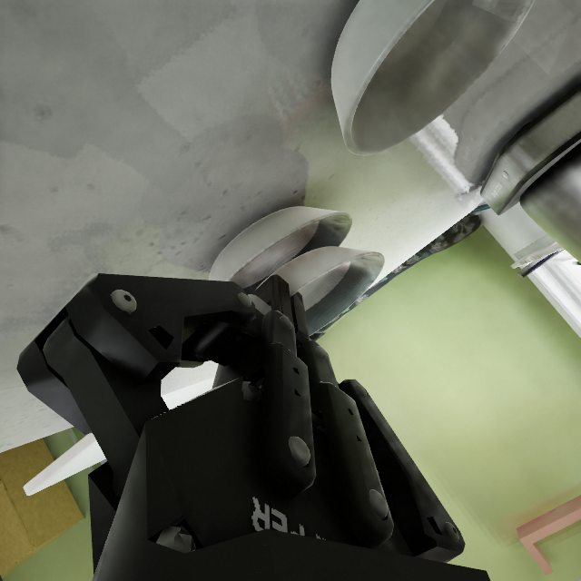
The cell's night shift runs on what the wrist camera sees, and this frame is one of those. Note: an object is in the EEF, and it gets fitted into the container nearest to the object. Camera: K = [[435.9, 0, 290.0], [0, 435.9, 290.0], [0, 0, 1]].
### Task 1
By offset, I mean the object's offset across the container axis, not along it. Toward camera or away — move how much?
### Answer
3.8 mm toward the camera.

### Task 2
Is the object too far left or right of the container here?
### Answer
right

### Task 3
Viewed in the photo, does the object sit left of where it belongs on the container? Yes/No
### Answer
No

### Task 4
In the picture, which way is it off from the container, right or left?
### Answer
right

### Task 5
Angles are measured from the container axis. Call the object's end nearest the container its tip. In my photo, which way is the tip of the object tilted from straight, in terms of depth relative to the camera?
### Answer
Away from the camera
